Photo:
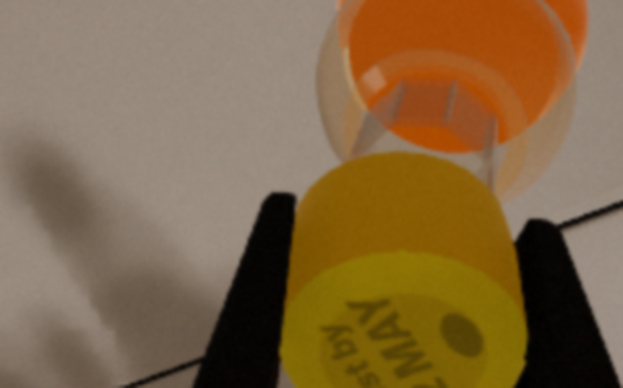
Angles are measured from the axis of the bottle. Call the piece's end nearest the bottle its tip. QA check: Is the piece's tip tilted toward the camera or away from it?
The tip is tilted 6° toward the camera.
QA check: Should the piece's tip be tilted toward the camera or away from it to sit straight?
The tip should be tilted 6° away from the camera.
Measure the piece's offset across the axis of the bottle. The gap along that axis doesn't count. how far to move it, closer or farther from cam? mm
farther, 5 mm
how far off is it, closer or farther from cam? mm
closer, 5 mm
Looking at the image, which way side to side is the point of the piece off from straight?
Left
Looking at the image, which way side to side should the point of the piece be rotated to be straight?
Right
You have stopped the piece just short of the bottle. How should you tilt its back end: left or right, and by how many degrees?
Left, 11°
